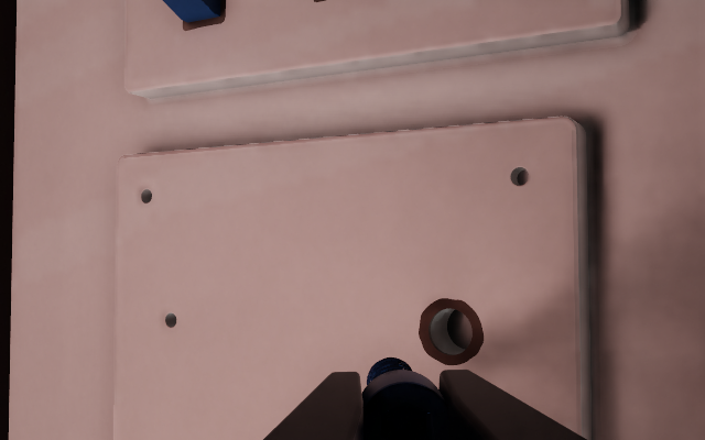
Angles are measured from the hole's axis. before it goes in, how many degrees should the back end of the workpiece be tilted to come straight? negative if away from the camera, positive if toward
-27.0°

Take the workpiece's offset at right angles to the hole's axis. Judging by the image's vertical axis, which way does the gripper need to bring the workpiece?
Up

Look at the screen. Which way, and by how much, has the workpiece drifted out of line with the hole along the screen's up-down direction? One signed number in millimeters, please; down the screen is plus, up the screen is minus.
+5.3 mm

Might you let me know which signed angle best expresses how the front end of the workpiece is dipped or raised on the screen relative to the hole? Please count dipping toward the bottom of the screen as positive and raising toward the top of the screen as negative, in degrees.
-12.5°

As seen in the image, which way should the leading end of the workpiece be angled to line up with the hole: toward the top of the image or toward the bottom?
bottom

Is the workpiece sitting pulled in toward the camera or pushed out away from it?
Pushed out away from the camera, 4.9 mm.

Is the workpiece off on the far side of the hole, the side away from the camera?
Yes

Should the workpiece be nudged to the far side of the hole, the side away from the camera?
No
